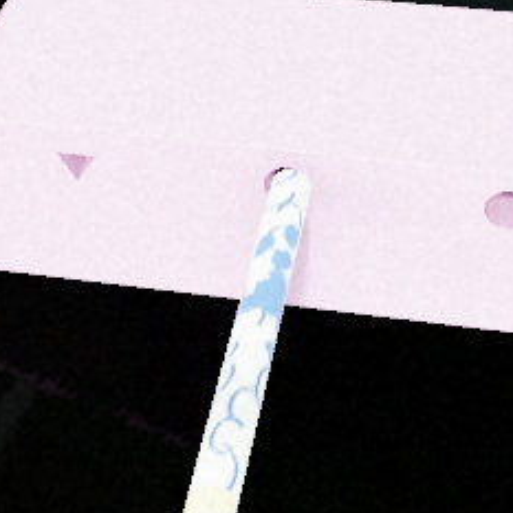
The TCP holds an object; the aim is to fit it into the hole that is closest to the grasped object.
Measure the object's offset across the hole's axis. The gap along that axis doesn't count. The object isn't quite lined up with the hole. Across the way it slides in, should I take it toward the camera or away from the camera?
away

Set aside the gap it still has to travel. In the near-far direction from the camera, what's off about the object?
It's too near the camera.

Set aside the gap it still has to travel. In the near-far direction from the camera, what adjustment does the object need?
Move it farther from the camera.

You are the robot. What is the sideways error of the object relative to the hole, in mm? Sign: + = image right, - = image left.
+0.8 mm

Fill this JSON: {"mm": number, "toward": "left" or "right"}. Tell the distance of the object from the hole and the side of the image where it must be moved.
{"mm": 0.8, "toward": "left"}

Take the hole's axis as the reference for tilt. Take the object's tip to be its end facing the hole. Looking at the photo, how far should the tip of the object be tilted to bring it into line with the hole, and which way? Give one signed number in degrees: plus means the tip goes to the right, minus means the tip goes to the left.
-1.6°
